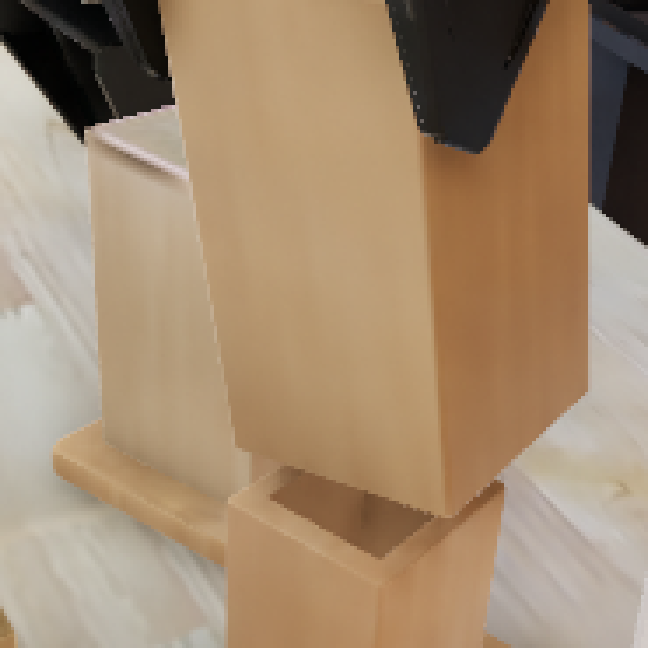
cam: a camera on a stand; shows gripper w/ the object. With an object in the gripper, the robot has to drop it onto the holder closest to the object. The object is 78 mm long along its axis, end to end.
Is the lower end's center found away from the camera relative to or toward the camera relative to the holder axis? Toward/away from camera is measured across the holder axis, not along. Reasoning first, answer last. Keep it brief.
Lower end at x=424, y=416, holder at x=374, y=491
Gap along the axis ≈ 7.0 mm
Pushed straight on, it lands at x=421, y=448
Its miss has a component of 44.5 px away from the camera
Scale that way ≈ 3.81 px/mm
Offset = 44.5 / 3.81 = 11.7 mm
Answer: Away

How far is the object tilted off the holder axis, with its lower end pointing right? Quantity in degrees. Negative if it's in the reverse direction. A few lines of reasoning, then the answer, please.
Lower end at x=424, y=416
50 mm back along its center line: x=402, y=143
If it were straight, that would be at x=452, y=155
The difference has a component of 51.3 px left
At about 6.92 px/mm, that's 51.3 / 6.92 = 7.4 mm
Its tail end leans asin(7.4 / 50) = 9° that way, so its lower end points right
Answer: 9

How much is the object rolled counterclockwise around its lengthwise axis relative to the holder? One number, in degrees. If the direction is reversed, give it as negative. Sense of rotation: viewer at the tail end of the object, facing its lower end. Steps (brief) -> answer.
Across its lower end, its midline runs from x=325, y=386 to x=529, y=448
Matched to the holder, that would run from x=329, y=384 to x=526, y=451
So it's rolled about 3° counterclockwise
Answer: 3

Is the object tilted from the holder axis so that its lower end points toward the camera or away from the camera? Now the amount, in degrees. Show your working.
If it were straight, the object would be seen about 53° from end-on
It's seen about 57° from end-on
Its tail end leans 57 - 53 = 4° away from the camera, so its lower end points toward the camera
Answer: Toward, 4°
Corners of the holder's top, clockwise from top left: x=221, y=499, x=367, y=410, x=511, y=484, x=382, y=590
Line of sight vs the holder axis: 49°
